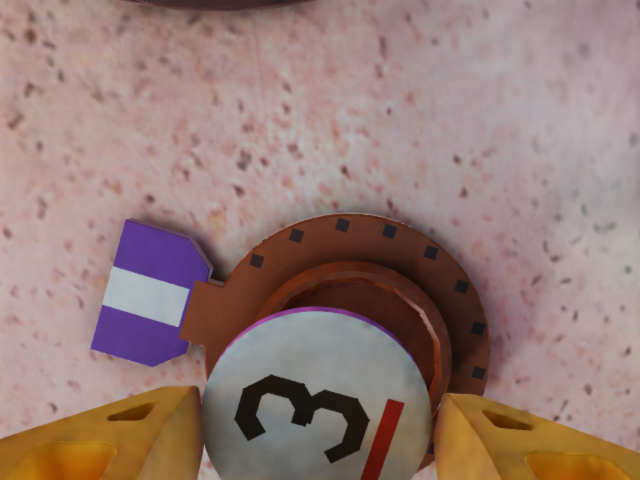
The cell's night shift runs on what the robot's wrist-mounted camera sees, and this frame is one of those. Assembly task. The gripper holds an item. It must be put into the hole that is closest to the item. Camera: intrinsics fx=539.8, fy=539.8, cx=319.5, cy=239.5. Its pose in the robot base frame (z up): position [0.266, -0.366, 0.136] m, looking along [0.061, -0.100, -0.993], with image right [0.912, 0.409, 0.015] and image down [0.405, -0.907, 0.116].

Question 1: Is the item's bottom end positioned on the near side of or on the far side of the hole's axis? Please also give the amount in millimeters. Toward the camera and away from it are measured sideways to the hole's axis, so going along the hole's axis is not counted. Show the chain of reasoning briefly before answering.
Leading end at [316, 413], hole at [350, 367]
Gap along the axis ≈ 30.6 mm
Pushed straight in, it lands at [315, 356]
Its miss has a component of 15.1 px to the near side
Scale that way ≈ 4.1 px/mm
Offset = 15.1 / 4.1 = 3.7 mm
So: near side, 3.7 mm
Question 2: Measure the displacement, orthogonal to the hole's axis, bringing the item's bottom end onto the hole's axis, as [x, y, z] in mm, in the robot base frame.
[8.7, 0.9, 0.0]
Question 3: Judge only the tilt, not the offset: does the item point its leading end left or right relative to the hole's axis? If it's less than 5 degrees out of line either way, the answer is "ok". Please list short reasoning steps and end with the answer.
Leading end at [316, 413]
10 mm back along its center line: [315, 443]
If it were straight, that would be at [316, 440]
The difference has a component of 1.7 px left
At about 6.22 px/mm, that's 1.7 / 6.22 = 0.3 mm
Its back end leans asin(0.3 / 10) = 2° that way, so its leading end points right
So: ok
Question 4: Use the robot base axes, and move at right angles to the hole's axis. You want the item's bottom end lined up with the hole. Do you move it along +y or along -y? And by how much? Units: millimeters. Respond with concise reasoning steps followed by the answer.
Move right ≈ 8.0 mm, along [0.86, 0.51, 0.00]
Move to the far side ≈ 3.7 mm, along [0.51, -0.86, 0.00]
y: 8.0 × 0.51 + 3.7 × -0.86 = 0.9 mm
So: +y, 0.9 mm
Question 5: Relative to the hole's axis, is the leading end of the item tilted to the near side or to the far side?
near side
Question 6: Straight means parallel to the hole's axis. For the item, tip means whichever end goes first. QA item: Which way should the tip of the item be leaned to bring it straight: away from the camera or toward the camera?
The tip should be leaned 3° away from the camera.
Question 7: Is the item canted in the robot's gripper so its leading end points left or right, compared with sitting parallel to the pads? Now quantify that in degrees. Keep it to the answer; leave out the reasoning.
0 degrees
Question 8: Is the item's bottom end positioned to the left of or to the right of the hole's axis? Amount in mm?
left, 8.0 mm
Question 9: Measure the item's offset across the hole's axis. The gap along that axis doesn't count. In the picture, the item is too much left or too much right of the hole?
Too much left
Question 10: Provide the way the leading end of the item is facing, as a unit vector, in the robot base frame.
[-0.01, 0.06, -1.00]
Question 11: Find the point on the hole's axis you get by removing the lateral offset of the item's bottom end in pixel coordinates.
[362, 427]
